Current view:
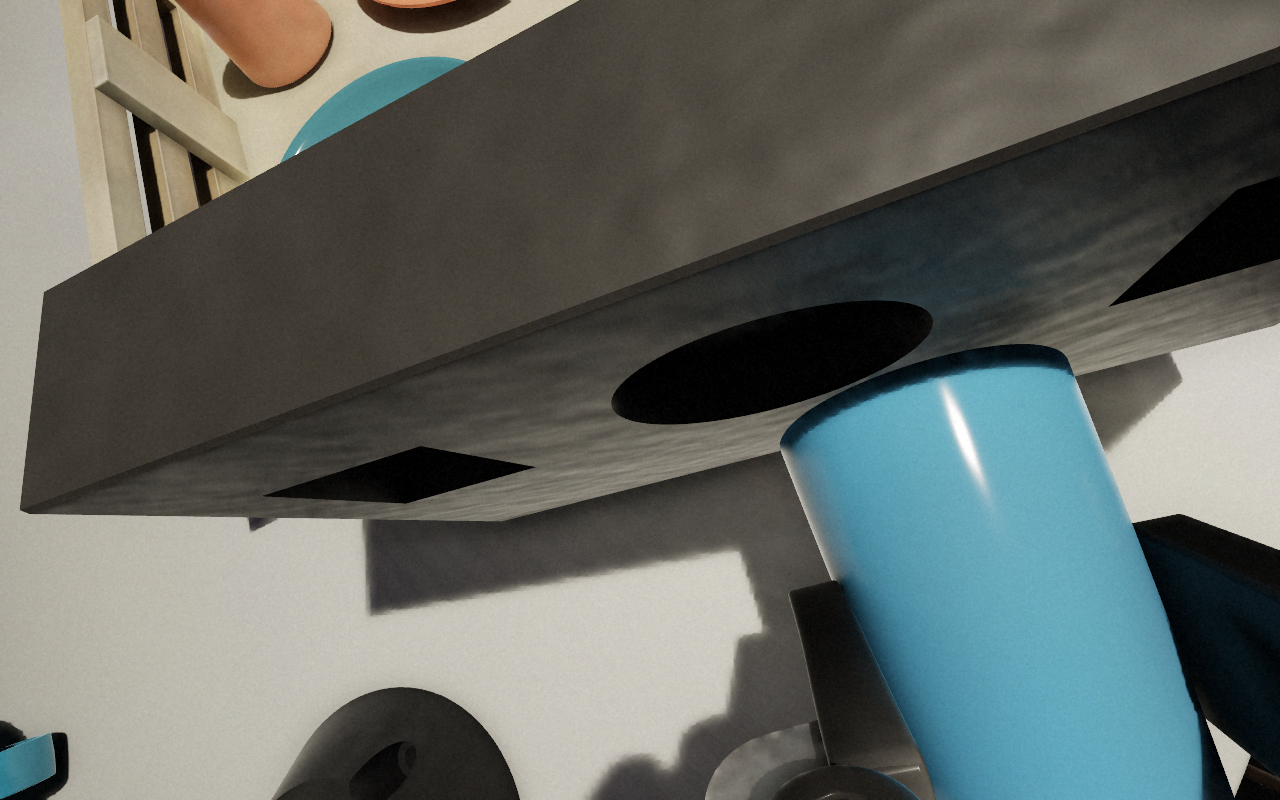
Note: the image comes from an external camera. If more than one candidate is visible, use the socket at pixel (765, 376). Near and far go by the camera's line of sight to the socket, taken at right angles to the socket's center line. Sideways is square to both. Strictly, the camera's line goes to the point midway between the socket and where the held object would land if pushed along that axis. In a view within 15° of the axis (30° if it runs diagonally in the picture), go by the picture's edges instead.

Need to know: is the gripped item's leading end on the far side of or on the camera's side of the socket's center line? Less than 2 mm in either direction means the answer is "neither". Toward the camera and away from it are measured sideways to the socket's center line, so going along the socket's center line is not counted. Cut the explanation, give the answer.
Far side

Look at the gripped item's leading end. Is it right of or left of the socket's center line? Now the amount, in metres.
Right, 0.017 m

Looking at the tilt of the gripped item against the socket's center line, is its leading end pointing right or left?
Left

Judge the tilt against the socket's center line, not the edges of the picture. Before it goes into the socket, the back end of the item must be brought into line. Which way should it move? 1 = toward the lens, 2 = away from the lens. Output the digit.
2

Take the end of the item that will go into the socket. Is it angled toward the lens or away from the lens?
Away from the lens

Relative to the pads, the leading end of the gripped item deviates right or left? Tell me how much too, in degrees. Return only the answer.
Right, 1°
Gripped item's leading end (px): (911, 411)
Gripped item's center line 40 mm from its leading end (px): (1026, 702)
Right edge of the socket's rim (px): (932, 325)
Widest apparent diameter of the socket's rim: 332 px
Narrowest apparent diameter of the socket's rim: 91 px
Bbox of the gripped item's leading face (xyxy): [779, 341, 1065, 459]
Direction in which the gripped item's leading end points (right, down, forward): [-0.17, -0.90, 0.41]
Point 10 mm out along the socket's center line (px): (785, 448)
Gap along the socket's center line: 0.006 m
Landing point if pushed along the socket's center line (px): (898, 373)
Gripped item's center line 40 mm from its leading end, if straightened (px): (1009, 695)
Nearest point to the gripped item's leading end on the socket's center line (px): (777, 420)
